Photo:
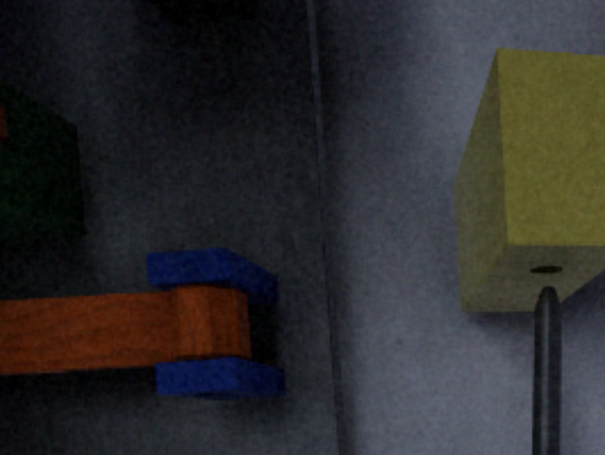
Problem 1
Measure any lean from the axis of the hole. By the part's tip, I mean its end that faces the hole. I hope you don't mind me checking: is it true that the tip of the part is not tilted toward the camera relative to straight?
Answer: Yes

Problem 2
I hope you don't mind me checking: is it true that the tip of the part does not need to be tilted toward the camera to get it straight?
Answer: No

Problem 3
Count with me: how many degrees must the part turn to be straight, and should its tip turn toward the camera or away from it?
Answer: 11 degrees, toward the camera.

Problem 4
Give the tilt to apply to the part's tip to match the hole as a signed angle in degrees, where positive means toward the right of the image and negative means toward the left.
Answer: -4°

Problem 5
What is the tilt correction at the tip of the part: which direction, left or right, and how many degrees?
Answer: Left, 4°
